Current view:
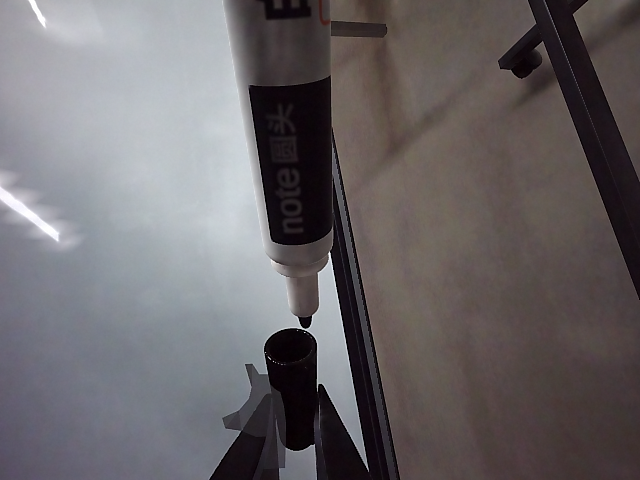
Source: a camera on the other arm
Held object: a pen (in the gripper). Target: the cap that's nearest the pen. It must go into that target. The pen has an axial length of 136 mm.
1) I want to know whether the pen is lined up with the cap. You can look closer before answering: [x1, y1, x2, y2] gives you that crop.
[210, 200, 420, 410]
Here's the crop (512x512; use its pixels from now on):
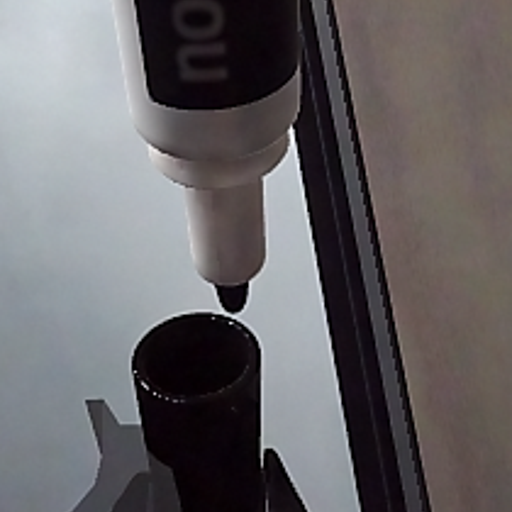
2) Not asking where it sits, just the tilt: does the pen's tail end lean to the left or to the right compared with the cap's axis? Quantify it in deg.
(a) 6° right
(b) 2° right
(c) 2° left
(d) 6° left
c
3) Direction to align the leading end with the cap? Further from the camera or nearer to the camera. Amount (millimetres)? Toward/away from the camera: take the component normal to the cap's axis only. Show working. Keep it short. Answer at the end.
Leading end at [234, 309], cap at [196, 354]
Gap along the axis ≈ 7.2 mm
Pushed straight in, it lands at [236, 361]
Its miss has a component of 10.2 px nearer to the camera
Scale that way ≈ 6.49 px/mm
Offset = 10.2 / 6.49 = 1.6 mm
Final answer: further, 1.6 mm
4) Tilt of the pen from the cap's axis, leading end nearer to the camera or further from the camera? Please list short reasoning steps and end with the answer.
If it were straight, the pen would be seen about 50° from end-on
It's seen about 40° from end-on
Its tail end leans 50 - 40 = 10° nearer to the camera, so its leading end points further from the camera
Final answer: further
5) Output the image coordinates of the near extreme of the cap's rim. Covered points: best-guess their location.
[197, 394]
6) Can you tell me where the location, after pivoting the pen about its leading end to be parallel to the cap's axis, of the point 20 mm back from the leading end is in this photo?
[226, 145]
